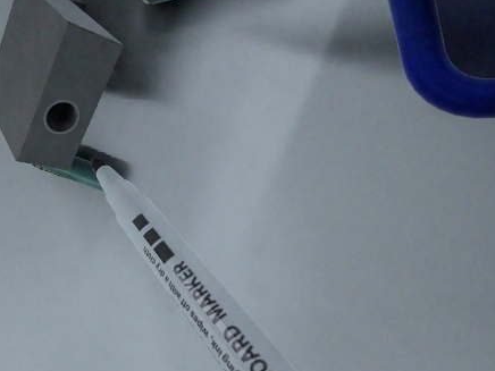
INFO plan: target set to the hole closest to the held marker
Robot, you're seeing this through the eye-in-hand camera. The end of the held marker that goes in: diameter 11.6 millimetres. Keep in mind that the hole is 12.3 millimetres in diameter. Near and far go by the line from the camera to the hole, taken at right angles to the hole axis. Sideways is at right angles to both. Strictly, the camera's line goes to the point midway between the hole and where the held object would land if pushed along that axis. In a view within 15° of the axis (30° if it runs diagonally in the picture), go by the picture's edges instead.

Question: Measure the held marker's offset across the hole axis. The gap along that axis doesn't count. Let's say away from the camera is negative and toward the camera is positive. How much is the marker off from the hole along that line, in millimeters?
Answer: -2 mm
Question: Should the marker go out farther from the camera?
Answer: No
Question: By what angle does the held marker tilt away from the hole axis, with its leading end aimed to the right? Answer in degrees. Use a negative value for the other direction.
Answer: -1.6
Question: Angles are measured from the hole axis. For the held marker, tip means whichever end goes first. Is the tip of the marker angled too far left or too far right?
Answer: Too far left
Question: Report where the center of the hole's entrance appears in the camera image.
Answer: (61, 117)
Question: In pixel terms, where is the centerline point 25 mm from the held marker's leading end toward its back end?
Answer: (126, 201)
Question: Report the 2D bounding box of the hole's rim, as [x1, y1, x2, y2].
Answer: [46, 102, 77, 131]
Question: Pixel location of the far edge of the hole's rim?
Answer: (69, 128)
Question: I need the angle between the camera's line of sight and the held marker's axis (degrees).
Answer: 40.1°
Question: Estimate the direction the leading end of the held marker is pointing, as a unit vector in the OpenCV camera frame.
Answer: [-0.48, -0.61, 0.63]
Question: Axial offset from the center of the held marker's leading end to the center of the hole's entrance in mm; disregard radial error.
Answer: 29 mm
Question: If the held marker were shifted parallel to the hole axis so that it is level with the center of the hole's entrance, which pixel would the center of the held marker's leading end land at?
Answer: (65, 119)
